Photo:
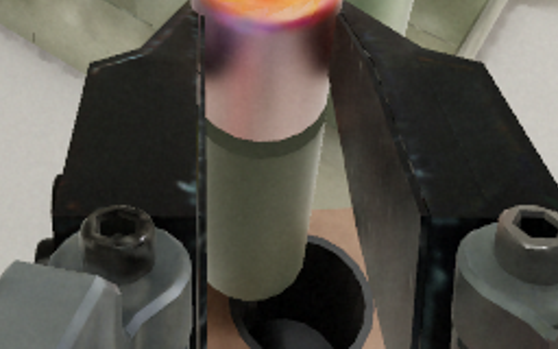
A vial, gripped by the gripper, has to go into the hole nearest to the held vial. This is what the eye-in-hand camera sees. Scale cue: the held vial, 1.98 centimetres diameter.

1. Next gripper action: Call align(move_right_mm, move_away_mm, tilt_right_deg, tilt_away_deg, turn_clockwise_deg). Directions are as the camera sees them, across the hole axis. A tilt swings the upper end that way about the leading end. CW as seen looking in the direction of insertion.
align(10.6, -2.2, 1, 2, 0)
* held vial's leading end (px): (248, 251)
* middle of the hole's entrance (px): (301, 299)
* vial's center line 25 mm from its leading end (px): (253, 177)
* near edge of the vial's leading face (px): (239, 303)
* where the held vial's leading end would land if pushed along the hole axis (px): (245, 276)
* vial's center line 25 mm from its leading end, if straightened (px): (257, 173)
